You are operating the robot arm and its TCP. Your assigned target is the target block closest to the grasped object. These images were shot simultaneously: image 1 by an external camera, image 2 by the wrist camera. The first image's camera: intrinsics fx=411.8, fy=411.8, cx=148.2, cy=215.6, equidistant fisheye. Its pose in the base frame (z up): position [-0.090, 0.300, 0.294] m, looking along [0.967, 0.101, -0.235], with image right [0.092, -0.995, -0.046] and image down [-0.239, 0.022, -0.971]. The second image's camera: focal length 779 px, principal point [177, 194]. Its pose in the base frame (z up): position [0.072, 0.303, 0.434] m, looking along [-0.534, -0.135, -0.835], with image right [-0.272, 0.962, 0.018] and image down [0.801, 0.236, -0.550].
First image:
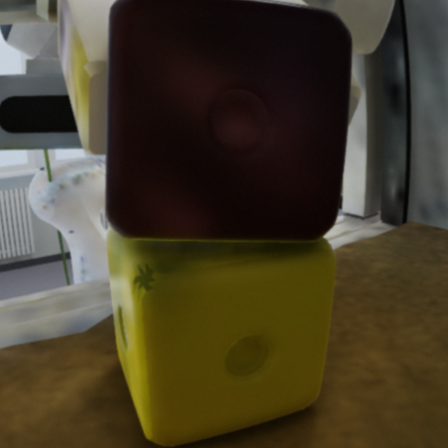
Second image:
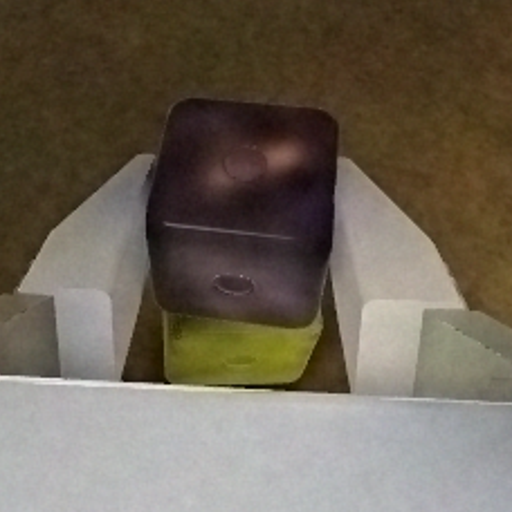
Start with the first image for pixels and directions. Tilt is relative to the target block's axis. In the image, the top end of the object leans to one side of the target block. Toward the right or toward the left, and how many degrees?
Toward the right, 5°

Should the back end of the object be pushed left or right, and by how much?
Left, 5°

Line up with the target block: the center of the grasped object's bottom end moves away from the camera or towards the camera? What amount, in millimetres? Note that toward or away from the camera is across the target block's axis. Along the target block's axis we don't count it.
0 mm

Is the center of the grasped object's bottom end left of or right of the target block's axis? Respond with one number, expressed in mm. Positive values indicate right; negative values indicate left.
0

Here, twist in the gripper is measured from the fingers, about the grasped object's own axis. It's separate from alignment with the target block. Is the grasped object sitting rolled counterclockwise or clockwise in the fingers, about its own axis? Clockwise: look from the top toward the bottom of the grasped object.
Clockwise

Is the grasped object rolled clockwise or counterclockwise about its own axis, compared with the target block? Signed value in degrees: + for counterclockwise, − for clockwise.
-12

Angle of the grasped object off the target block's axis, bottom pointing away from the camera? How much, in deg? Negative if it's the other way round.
+2

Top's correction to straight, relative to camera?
2° away from the camera.

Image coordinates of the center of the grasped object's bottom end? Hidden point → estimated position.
[209, 214]

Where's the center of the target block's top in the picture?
[211, 225]

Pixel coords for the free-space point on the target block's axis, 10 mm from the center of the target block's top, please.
[210, 172]

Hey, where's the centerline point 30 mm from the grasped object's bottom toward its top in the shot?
[217, 47]

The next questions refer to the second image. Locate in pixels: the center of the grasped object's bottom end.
[242, 258]

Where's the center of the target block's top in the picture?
[239, 263]

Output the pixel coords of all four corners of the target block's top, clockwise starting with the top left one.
[165, 204], [301, 200], [321, 327], [171, 332]

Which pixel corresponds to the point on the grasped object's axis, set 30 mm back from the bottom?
[244, 179]

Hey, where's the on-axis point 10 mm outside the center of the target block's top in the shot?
[243, 242]

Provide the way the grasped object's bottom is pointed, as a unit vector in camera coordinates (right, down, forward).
[0.05, 0.59, 0.80]

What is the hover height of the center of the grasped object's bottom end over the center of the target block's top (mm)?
2 mm

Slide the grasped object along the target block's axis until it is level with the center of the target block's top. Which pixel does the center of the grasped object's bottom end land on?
[241, 263]

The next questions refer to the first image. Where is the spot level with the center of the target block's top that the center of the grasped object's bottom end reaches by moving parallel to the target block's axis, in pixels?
[209, 226]
